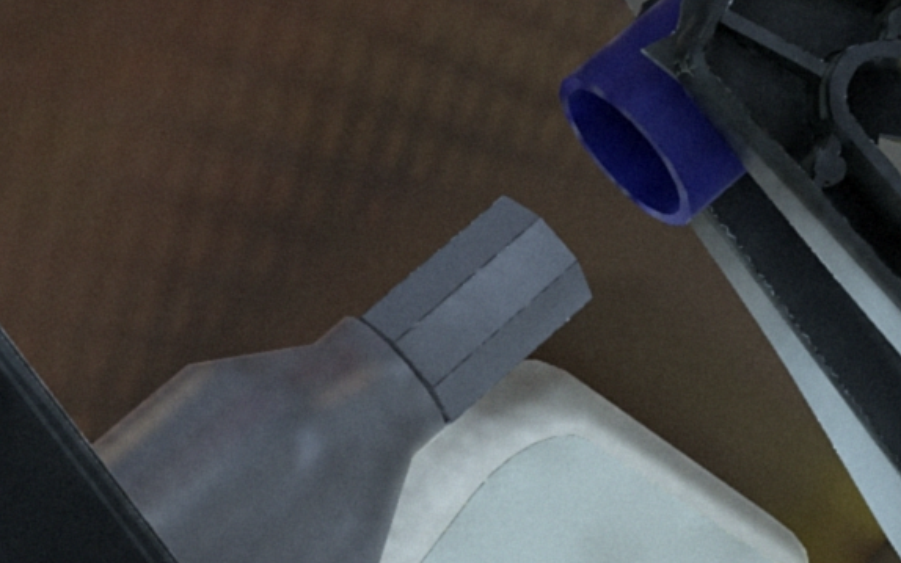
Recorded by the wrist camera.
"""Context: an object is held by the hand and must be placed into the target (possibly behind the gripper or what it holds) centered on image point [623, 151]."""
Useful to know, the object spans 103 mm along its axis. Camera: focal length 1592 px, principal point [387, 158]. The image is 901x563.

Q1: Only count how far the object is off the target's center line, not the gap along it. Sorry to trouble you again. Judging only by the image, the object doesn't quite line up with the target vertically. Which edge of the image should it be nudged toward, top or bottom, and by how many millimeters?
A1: Top, 2.2 mm
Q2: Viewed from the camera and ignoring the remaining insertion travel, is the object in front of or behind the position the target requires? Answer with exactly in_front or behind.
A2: behind
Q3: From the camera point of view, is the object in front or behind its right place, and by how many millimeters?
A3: Behind, 4.9 mm
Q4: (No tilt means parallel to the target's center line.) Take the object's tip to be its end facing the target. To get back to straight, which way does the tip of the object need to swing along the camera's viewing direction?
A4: Toward the camera
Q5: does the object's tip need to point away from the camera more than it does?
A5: no
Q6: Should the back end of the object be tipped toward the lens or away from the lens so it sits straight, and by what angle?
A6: Away from the lens, 4°
